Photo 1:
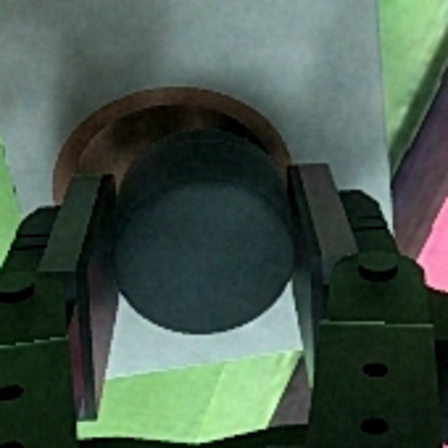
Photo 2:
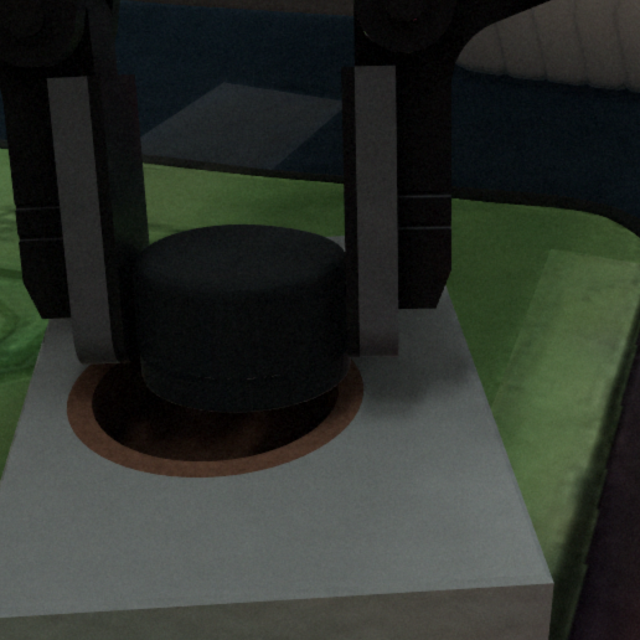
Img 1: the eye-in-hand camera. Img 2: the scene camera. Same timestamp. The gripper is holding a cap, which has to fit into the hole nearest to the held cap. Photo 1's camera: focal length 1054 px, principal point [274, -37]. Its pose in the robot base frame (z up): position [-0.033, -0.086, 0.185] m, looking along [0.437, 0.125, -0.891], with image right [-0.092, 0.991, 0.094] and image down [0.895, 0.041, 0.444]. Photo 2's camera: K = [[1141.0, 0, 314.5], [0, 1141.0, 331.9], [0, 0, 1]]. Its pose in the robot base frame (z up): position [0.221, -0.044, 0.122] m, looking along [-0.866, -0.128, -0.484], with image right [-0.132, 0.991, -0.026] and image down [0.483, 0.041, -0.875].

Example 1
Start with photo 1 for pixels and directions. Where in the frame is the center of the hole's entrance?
[174, 187]

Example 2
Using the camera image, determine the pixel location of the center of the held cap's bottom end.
[201, 201]

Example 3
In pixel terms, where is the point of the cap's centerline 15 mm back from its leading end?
[204, 253]

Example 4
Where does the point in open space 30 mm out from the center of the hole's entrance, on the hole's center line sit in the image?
[176, 314]

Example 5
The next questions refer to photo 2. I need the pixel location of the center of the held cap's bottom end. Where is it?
[247, 370]

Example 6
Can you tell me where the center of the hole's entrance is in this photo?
[216, 390]

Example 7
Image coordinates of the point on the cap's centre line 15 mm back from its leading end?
[242, 270]

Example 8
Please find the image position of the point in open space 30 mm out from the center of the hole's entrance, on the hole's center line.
[200, 194]

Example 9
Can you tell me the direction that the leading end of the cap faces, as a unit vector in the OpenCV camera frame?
[0.02, 0.93, 0.38]

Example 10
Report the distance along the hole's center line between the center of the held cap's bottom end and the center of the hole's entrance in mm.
3.5 mm

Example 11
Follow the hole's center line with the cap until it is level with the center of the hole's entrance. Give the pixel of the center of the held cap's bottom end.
[248, 392]

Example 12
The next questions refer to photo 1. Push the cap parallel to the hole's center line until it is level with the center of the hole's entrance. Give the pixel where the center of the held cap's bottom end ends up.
[201, 188]

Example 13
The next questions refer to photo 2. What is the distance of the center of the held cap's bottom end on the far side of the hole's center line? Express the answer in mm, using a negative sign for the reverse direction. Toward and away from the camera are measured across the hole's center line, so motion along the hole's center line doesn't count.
-1.2

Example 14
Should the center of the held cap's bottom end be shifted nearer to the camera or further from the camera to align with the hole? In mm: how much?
Further, 1.2 mm

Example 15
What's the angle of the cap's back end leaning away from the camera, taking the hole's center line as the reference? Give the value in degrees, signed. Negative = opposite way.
7
